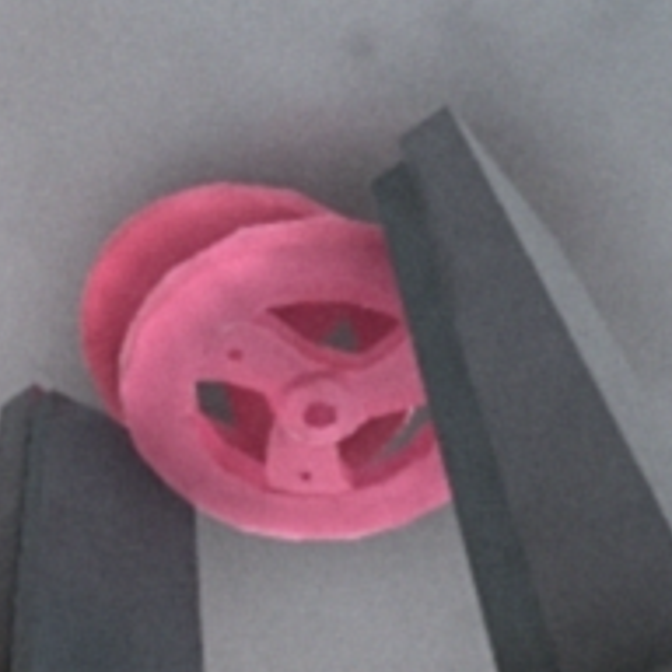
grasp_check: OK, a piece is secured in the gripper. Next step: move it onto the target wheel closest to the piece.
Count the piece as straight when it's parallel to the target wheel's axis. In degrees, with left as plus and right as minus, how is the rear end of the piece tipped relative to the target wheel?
-11°
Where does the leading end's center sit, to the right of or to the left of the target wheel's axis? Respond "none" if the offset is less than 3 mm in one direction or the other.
Right
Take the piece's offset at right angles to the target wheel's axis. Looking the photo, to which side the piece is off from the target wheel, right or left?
Right
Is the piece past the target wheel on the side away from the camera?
No
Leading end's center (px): (318, 374)
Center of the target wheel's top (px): (243, 364)
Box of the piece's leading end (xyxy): [129, 210, 508, 505]
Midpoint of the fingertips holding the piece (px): (266, 338)
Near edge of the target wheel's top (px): (289, 212)
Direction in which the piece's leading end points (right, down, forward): [-0.08, -0.47, 0.88]
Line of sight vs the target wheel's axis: 35 degrees
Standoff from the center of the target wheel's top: 5.0 mm
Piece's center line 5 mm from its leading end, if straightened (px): (308, 410)
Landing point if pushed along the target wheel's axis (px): (326, 341)
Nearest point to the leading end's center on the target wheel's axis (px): (230, 397)
